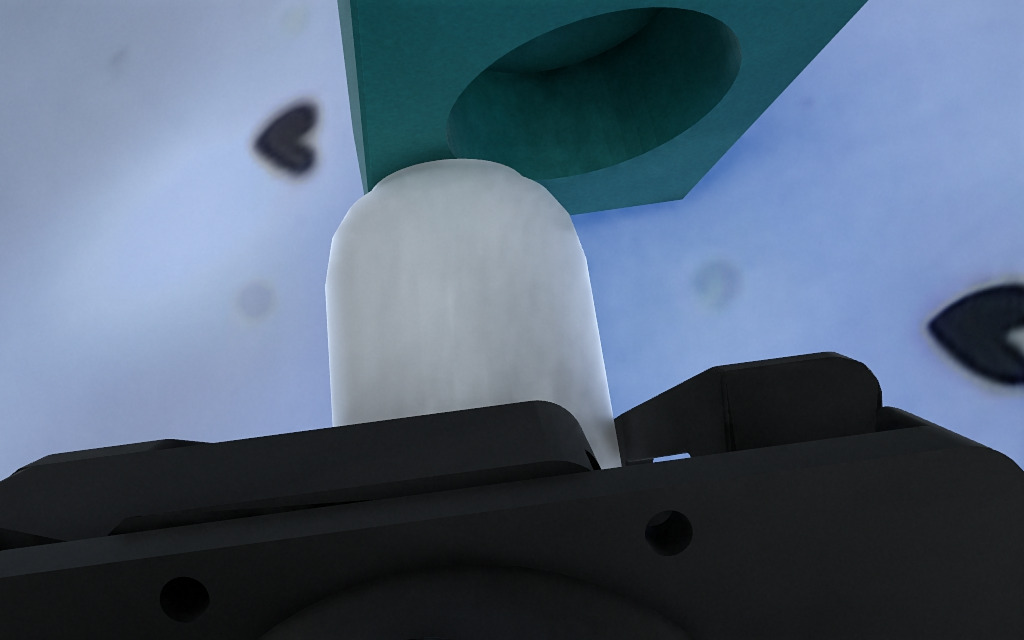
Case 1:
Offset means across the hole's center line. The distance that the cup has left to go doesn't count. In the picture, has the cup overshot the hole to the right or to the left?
It has overshot to the left.

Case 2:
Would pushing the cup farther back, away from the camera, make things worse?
Yes

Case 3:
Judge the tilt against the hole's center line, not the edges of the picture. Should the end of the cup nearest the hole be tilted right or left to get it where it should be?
left

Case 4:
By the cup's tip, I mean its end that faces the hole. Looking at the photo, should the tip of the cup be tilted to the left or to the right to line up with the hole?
To the left.

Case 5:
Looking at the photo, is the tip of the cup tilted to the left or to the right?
To the right.
